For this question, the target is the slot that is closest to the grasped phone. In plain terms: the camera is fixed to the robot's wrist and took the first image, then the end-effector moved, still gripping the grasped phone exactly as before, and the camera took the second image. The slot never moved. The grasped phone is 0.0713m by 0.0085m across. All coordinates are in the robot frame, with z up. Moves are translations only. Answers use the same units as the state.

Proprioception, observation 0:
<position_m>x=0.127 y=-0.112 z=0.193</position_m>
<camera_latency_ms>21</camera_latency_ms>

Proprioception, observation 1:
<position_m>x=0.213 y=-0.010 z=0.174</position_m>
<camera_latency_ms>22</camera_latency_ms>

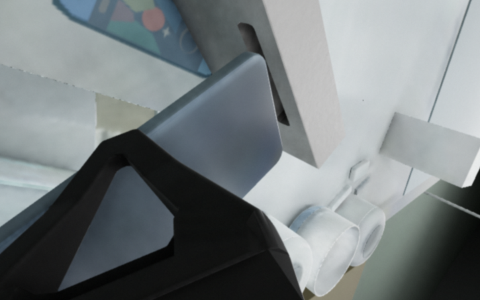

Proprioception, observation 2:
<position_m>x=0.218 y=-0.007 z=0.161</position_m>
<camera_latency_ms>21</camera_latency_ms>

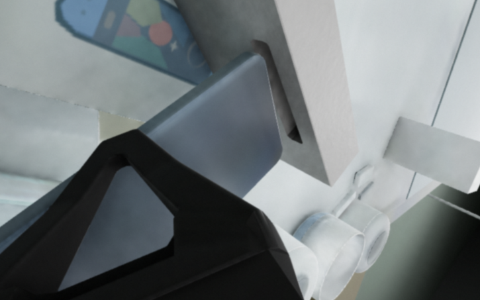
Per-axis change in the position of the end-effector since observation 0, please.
x=0.091 y=0.105 z=-0.032
